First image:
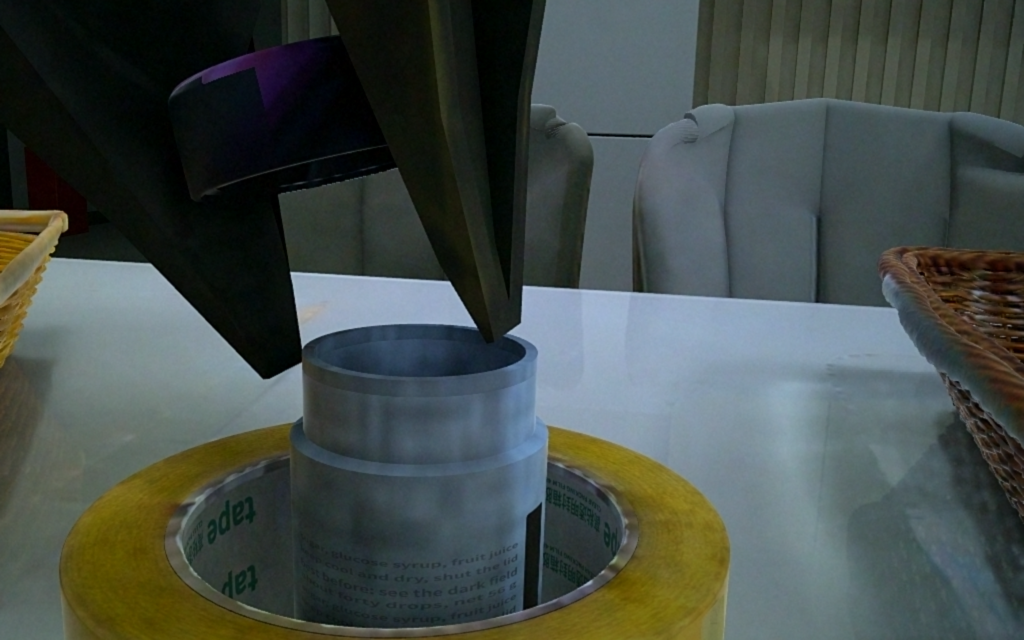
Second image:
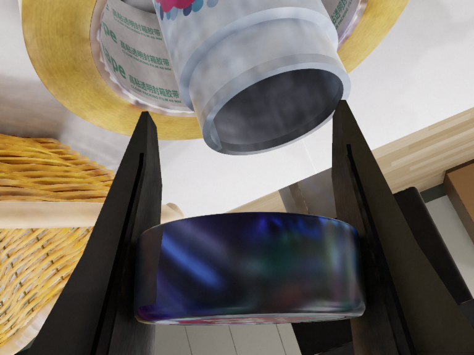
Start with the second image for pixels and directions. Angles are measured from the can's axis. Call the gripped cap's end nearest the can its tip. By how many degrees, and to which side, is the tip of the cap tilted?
16° to the right
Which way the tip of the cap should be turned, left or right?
It should be turned to the left.
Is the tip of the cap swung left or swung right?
It's swung right.
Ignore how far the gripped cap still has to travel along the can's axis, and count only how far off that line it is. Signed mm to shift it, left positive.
-17 mm
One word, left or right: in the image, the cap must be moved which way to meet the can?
right
